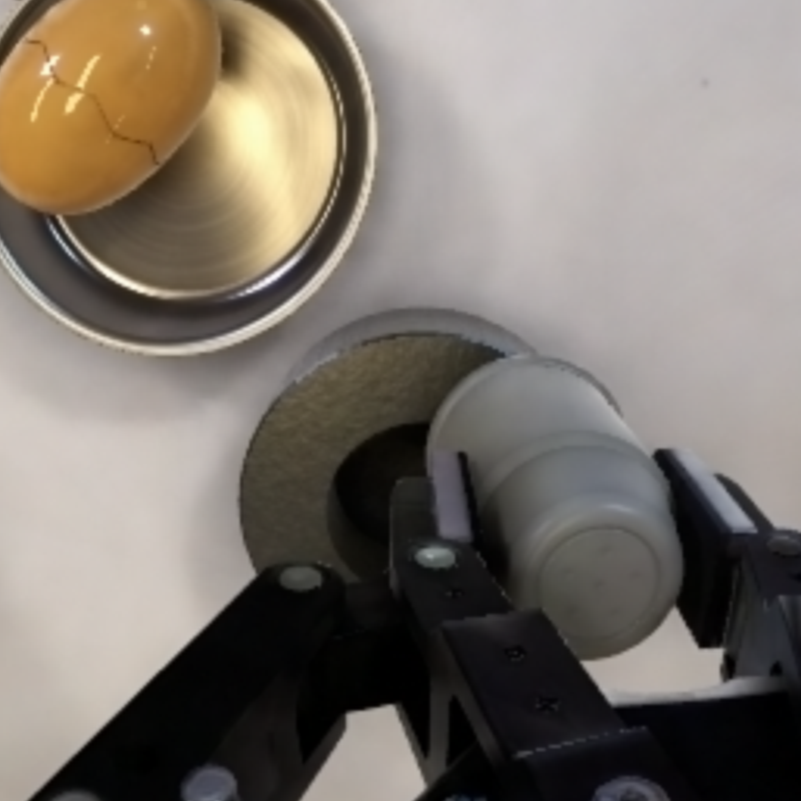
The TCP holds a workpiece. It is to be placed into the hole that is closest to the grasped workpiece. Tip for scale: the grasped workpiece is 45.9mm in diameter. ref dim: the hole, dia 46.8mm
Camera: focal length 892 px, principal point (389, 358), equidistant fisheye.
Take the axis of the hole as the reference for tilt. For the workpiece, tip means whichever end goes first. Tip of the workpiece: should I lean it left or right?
Right.
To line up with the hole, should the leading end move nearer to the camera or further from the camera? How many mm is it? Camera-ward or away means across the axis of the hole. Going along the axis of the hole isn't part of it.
13 mm further
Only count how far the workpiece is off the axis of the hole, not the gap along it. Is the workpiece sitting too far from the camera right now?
No
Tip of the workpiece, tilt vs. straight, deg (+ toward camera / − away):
-3°
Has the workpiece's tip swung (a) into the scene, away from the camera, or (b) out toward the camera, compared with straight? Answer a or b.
a
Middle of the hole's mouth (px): (423, 514)
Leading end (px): (526, 452)
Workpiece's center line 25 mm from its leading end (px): (546, 488)
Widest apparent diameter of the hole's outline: 195 px
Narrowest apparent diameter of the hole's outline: 176 px
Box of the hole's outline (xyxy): [325, 421, 520, 599]
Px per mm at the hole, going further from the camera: 3.8
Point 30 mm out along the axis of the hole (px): (425, 573)
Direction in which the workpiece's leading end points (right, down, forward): [-0.01, -0.18, 0.98]
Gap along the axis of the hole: 6 mm
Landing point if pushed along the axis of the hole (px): (523, 443)
